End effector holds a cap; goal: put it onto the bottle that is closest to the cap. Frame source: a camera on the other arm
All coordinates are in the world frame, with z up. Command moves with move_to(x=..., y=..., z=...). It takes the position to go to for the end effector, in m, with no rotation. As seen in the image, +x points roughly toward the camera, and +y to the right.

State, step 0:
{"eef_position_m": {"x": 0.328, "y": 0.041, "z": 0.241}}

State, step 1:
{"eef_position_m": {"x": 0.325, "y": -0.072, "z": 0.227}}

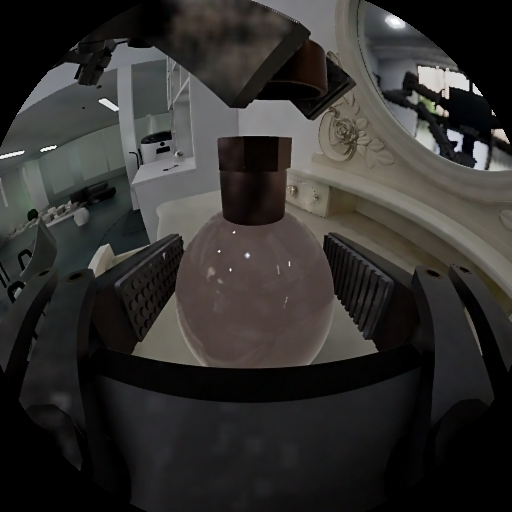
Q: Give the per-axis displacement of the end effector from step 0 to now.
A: {"x": -0.003, "y": -0.113, "z": -0.014}
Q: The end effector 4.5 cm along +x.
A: move_to(x=0.370, y=-0.072, z=0.227)
